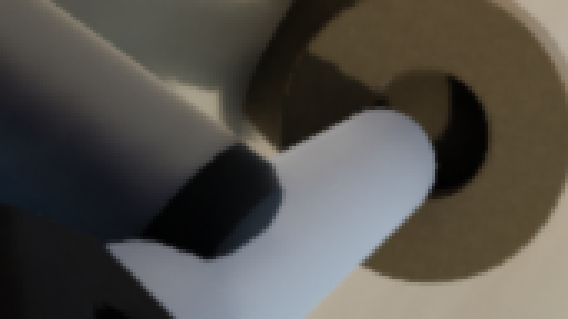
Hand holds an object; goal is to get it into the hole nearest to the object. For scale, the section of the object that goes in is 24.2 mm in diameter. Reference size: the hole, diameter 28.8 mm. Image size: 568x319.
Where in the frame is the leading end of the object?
[381, 164]

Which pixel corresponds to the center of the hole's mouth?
[423, 134]

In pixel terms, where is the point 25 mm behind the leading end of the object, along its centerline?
[354, 183]

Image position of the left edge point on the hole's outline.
[359, 133]

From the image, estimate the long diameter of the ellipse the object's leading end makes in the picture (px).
112

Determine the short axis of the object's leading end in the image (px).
108

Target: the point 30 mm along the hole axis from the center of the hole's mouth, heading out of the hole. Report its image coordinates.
[395, 157]

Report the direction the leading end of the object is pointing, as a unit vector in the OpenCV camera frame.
[0.15, 0.01, 0.99]

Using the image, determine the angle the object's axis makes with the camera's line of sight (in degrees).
15

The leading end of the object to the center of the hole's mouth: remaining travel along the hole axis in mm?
Hard to tell when looking along the axis: roughly 0 to 26 mm. A look from the side would help.

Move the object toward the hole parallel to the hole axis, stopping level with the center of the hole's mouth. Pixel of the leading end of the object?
[383, 162]

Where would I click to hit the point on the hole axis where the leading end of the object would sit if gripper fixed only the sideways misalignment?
[421, 136]

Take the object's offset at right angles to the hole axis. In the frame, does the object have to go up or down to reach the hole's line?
It has to go up in the frame.

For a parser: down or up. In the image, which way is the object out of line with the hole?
down

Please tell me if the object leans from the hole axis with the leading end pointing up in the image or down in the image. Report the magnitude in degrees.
1° down
